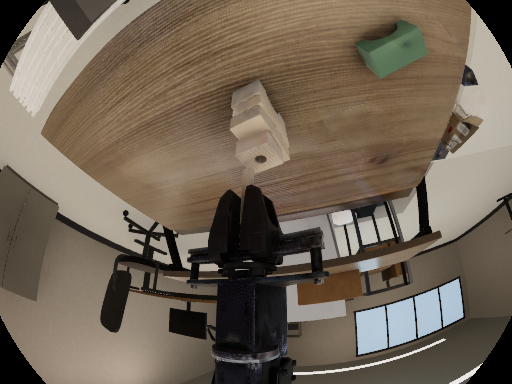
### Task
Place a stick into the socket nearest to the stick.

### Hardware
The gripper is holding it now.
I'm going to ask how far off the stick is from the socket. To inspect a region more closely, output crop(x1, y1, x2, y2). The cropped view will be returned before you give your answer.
crop(210, 120, 310, 220)
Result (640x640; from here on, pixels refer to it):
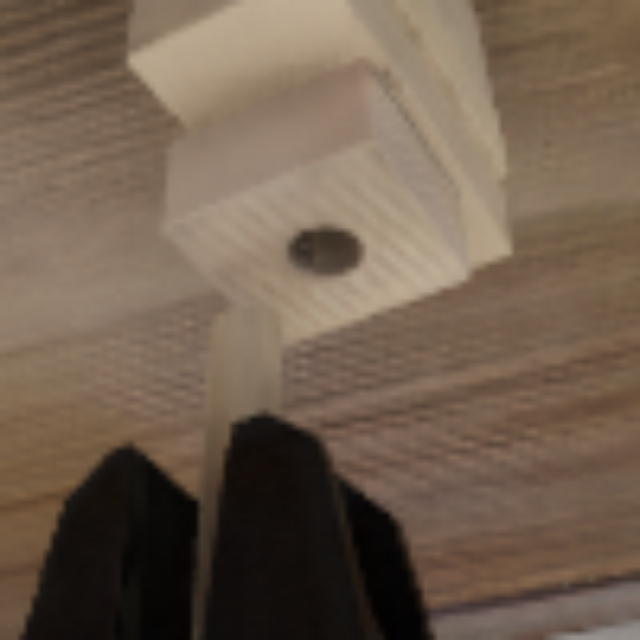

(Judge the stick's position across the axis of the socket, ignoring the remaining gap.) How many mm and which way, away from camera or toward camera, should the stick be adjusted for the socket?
7 mm toward the camera.

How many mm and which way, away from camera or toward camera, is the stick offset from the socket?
7 mm away from the camera.

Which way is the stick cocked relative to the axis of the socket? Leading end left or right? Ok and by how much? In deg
Right, 1 degree

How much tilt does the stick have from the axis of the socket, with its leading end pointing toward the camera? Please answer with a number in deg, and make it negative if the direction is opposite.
0
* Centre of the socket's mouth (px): (325, 254)
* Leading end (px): (245, 328)
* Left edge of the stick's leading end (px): (210, 328)
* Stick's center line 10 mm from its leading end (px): (243, 390)
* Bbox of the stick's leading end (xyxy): [210, 305, 281, 350]
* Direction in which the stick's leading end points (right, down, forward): [0.01, -0.84, 0.55]
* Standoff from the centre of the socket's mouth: 0.006 m
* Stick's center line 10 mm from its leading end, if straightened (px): (245, 390)
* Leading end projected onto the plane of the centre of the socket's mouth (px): (246, 291)
